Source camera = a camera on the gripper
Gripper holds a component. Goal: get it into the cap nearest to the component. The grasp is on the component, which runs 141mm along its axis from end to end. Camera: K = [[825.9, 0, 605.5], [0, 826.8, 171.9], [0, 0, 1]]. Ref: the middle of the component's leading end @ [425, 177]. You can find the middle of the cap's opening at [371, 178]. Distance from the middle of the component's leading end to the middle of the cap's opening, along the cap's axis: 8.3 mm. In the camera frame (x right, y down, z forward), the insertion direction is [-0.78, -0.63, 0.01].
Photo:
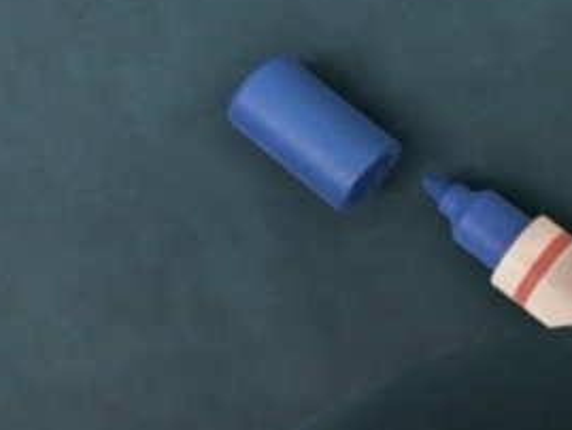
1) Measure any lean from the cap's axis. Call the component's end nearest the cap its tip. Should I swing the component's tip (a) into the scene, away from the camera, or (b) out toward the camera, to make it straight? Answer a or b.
b
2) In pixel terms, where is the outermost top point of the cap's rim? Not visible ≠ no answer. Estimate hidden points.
[393, 153]
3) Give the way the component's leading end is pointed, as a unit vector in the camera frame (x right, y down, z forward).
[-0.80, -0.59, 0.13]
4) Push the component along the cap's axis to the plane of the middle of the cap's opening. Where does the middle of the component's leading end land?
[395, 153]
